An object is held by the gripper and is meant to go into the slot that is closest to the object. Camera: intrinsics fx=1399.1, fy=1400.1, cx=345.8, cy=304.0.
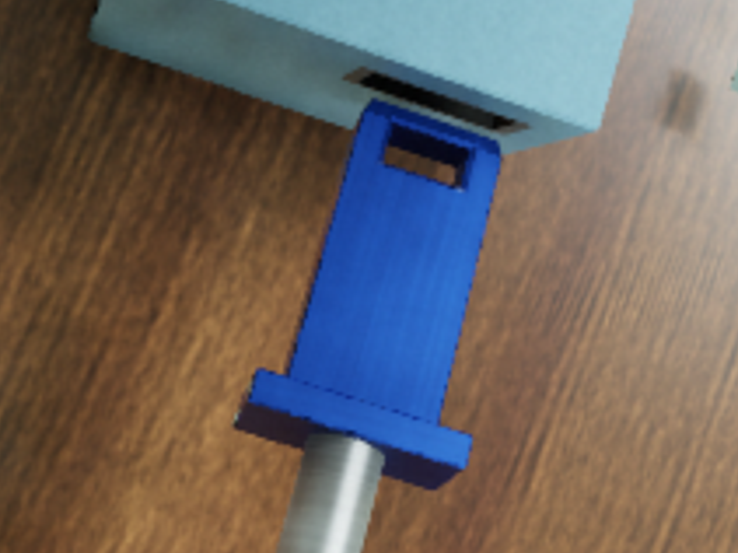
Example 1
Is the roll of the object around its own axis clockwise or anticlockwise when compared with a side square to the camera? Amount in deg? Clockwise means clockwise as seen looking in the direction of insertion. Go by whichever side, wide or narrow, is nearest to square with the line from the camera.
8.5° clockwise
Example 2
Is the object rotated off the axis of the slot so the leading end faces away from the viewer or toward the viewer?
away
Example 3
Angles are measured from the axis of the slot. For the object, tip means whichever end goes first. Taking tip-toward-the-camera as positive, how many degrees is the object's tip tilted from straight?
-18.4 degrees
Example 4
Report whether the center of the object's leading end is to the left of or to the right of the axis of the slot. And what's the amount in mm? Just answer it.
0 mm
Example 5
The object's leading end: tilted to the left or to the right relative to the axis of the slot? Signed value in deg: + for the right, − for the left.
-1.0
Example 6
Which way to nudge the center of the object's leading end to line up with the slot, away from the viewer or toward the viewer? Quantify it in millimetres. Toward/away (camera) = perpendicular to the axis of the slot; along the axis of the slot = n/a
Hard to tell from this view: somewhere between 2 mm toward and 9 mm away. I'd look again from closer, or from another side.
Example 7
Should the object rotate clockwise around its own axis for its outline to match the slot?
yes
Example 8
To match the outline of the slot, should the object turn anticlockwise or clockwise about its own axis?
clockwise
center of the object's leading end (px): [430, 128]
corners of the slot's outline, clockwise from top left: [355, 82], [374, 72], [518, 122], [493, 130]
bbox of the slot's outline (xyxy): [355, 72, 518, 130]
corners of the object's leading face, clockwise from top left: [370, 94], [503, 139], [487, 161], [359, 117]
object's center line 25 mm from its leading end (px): [387, 290]
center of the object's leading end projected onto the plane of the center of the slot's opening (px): [440, 92]
